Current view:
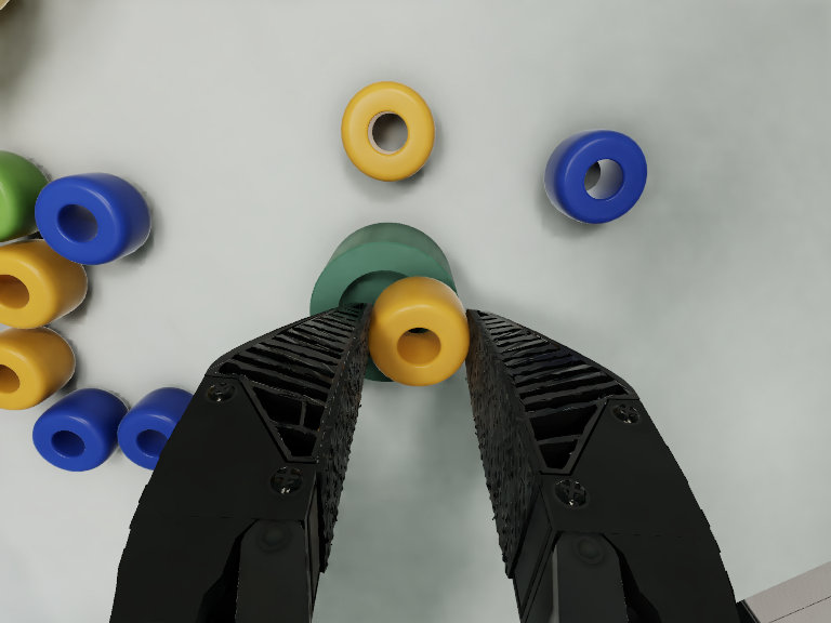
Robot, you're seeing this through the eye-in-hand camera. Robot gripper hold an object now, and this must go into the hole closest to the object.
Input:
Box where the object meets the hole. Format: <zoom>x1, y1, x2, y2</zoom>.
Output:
<zoom>270, 140, 570, 440</zoom>
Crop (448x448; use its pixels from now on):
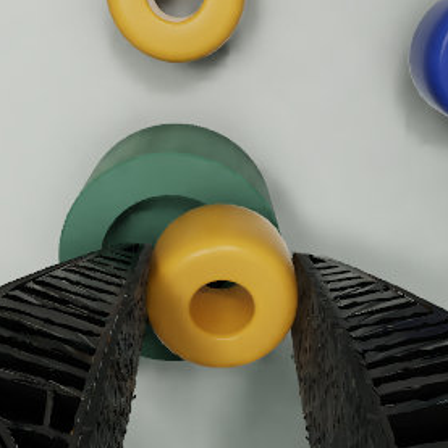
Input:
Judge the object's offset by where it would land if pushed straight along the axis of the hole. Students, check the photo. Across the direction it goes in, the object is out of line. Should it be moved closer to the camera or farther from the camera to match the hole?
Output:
Farther
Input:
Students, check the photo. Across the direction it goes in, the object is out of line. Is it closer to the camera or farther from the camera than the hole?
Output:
Closer
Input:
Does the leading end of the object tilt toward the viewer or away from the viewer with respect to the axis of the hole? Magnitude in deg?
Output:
Toward, 5°
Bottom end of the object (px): [220, 262]
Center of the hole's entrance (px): [171, 263]
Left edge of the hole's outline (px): [99, 260]
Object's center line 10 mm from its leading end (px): [221, 286]
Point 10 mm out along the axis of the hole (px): [168, 282]
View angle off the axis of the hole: 22°
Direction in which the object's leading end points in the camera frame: [-0.01, -0.44, 0.90]
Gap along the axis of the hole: 1.3 mm
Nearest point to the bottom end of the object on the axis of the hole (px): [171, 265]
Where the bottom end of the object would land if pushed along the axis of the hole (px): [220, 260]
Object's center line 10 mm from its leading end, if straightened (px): [221, 282]
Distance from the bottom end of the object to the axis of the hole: 10.0 mm
